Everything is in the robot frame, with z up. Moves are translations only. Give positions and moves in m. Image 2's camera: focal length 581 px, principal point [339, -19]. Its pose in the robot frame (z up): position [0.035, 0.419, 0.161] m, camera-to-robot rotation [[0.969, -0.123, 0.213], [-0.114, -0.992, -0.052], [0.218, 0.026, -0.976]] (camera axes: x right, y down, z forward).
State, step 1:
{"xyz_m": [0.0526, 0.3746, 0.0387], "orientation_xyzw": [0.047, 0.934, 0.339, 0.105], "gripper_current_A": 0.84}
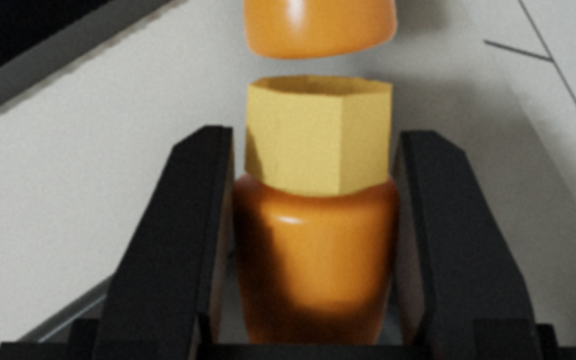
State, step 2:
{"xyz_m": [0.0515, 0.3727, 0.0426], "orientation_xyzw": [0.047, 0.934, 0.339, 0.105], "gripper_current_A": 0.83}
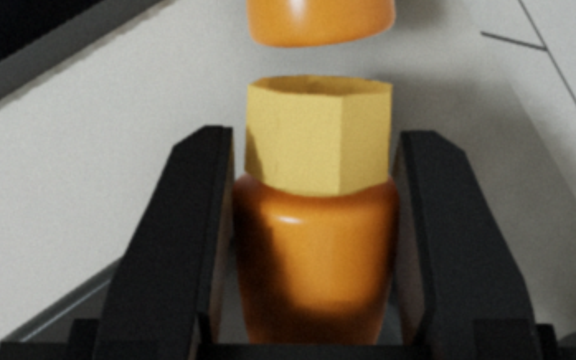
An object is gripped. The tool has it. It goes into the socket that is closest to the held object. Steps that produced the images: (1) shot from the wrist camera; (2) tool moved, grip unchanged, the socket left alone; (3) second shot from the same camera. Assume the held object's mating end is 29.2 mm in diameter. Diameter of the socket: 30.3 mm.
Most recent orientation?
[0.047, 0.934, 0.339, 0.105]
